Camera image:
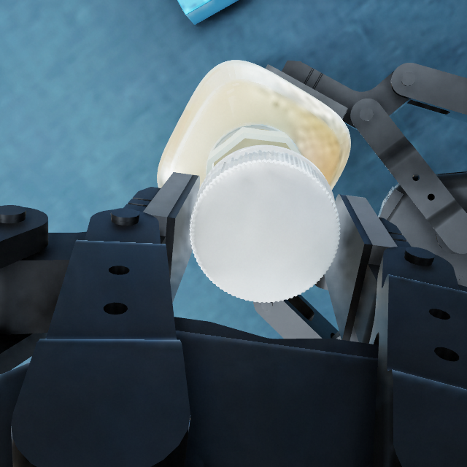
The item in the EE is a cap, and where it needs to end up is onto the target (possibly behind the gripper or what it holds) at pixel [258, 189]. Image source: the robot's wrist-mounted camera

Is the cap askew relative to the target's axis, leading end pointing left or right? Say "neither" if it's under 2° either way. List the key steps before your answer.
Leading end at [264, 214]
10 mm back along its center line: [264, 225]
If it were straight, that would be at [266, 225]
The difference has a component of 2.3 px left
At about 4.07 px/mm, that's 2.3 / 4.07 = 0.6 mm
Its back end leans asin(0.6 / 10) = 3° that way, so its leading end points right
Answer: right

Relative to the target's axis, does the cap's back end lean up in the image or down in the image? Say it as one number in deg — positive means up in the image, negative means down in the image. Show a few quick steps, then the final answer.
Leading end at [264, 214]
10 mm back along its center line: [264, 225]
If it were straight, that would be at [266, 225]
The difference has a component of 0.1 px down in the image
At about 3.89 px/mm, that's 0.1 / 3.89 = 0.0 mm
Its back end leans asin(0.0 / 10) = 0° that way
Answer: 0

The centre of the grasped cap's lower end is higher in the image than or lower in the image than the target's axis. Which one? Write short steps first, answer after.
Leading end at [264, 214], target at [258, 189]
Gap along the axis ≈ 4.9 mm
Pushed straight on, it lands at [263, 209]
Its miss has a component of 20.8 px down in the image
Scale that way ≈ 3.57 px/mm
Offset = 20.8 / 3.57 = 5.8 mm
Answer: lower

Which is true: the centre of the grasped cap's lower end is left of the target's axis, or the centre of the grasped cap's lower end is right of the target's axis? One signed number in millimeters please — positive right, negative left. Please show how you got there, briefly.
Leading end at [264, 214], target at [258, 189]
Gap along the axis ≈ 4.9 mm
Pushed straight on, it lands at [263, 209]
Its miss has a component of 5.8 px right
Scale that way ≈ 3.67 px/mm
Offset = 5.8 / 3.67 = 1.6 mm
Answer: 1.6
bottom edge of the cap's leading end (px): [263, 279]
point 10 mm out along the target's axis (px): [259, 197]
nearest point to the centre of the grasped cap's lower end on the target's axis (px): [258, 193]
